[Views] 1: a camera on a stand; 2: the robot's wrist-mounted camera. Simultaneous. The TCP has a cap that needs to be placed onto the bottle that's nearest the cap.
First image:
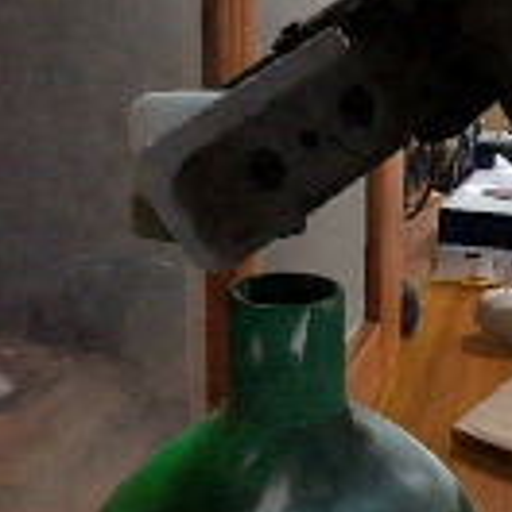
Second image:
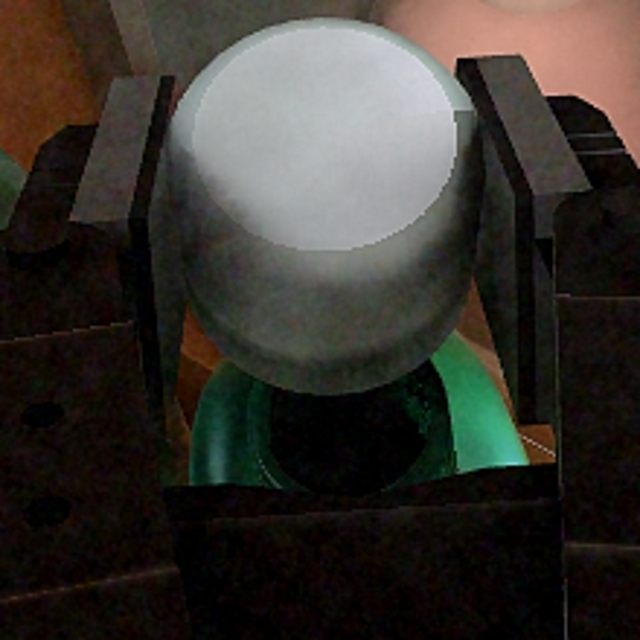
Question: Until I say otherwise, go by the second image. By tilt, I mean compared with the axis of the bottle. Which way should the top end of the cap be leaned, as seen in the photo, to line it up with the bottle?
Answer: Left
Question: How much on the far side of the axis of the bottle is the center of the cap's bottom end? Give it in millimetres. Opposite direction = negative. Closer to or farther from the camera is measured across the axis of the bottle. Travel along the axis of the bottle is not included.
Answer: 12
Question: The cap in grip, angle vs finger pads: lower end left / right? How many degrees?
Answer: 0 deg
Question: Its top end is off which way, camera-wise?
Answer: Toward the camera.
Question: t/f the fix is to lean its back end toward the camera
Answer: false
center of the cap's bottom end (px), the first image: [220, 228]
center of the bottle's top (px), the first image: [285, 289]
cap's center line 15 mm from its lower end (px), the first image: [220, 145]
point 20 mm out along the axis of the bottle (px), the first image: [285, 184]
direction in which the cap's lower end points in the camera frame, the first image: [-0.01, 1.00, 0.03]
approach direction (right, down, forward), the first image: [0.00, 0.99, 0.12]
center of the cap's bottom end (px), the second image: [327, 256]
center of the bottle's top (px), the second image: [346, 414]
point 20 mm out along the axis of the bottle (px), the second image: [328, 327]
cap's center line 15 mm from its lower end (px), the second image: [325, 182]
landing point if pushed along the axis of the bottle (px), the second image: [338, 311]
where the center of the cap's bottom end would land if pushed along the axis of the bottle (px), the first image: [220, 295]
